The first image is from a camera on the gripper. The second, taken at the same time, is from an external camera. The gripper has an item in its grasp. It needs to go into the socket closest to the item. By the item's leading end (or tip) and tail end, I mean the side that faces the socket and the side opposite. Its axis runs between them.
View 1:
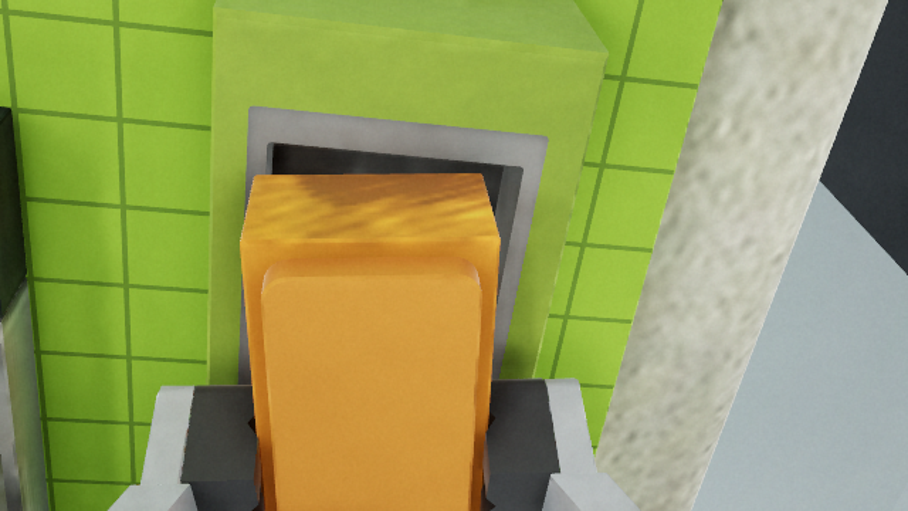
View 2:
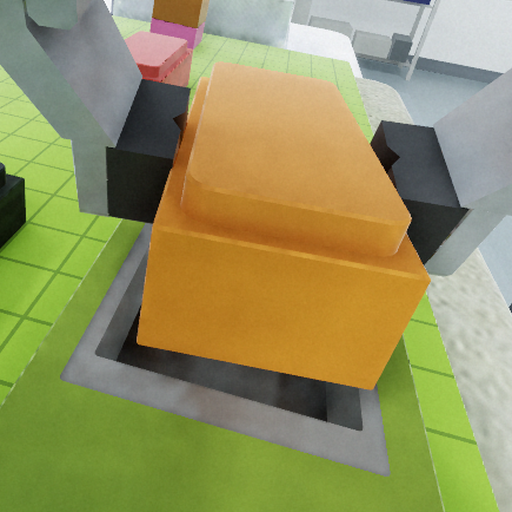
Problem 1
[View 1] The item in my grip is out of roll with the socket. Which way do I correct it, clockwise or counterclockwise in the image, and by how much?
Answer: Clockwise, by 6°.
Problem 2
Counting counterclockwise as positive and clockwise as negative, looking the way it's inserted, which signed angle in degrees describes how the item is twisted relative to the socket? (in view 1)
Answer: 6°
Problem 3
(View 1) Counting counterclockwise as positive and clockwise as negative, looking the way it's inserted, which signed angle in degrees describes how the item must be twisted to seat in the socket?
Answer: -6°
